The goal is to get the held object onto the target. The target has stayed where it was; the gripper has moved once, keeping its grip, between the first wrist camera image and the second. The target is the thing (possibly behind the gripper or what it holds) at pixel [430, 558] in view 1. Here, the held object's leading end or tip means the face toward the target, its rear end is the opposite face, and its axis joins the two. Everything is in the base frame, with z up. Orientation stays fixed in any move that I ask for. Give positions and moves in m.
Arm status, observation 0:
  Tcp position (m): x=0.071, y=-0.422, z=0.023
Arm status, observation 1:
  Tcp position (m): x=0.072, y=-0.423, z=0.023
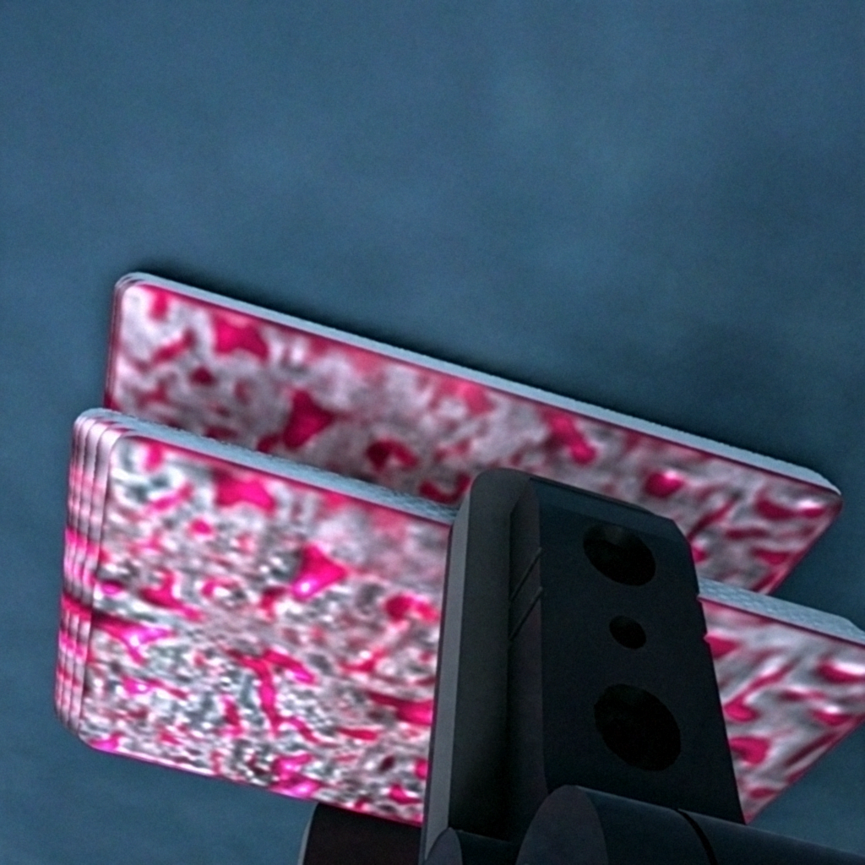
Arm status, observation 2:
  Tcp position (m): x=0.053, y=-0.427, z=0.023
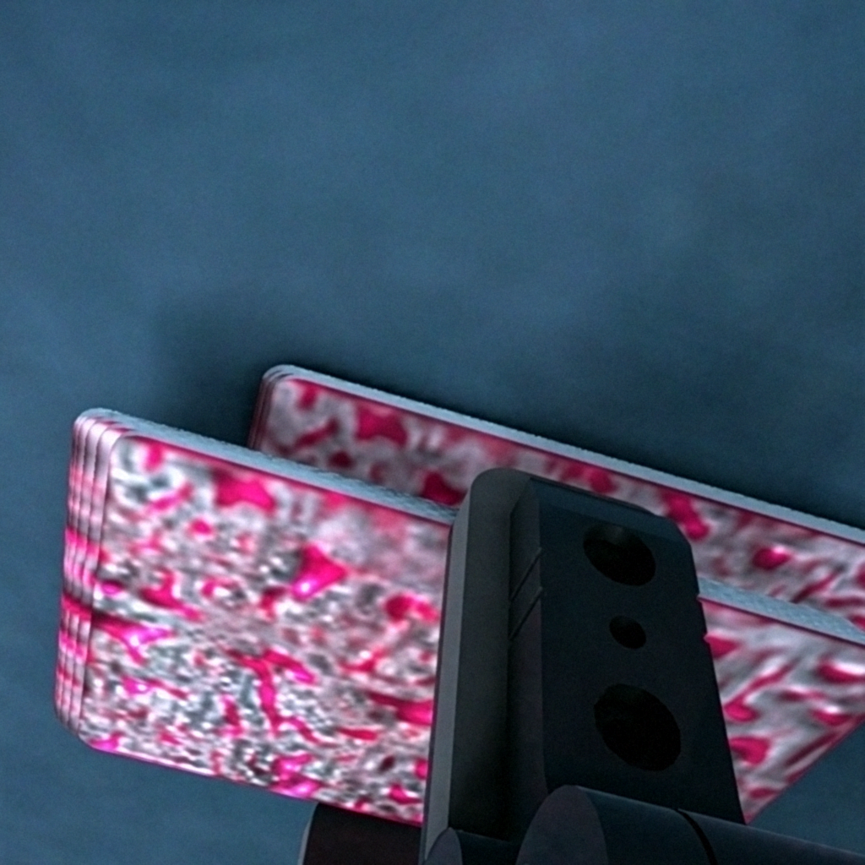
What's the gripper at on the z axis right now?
0.023 m

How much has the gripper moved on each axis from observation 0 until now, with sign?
x=-0.018, y=-0.005, z=0.000

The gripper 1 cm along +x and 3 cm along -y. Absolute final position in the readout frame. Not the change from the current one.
x=0.063, y=-0.457, z=0.023
